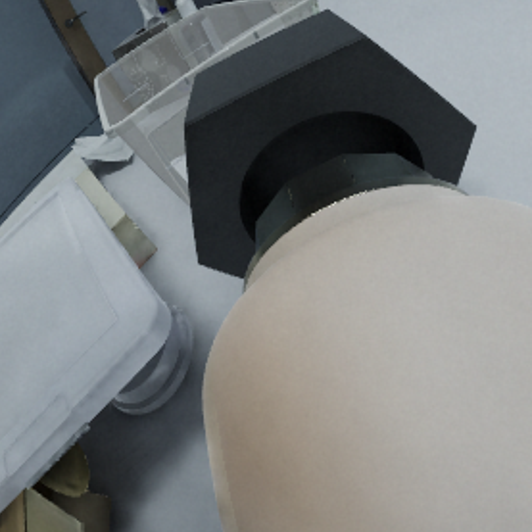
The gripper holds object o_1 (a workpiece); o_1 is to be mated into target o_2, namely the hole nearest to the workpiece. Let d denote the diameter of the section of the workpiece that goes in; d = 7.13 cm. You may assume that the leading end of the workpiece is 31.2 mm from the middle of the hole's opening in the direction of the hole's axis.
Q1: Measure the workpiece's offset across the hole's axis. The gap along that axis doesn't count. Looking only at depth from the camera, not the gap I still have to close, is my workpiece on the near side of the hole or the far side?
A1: It's on the near side.

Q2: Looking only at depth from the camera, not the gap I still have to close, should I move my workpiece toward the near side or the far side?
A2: Toward the far side.

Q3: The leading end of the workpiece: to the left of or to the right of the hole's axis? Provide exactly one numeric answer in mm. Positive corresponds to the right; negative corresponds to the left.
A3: -0.1
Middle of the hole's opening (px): (336, 199)
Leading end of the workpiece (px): (351, 235)
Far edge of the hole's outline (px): (361, 256)
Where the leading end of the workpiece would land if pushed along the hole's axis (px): (326, 177)
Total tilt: 0°
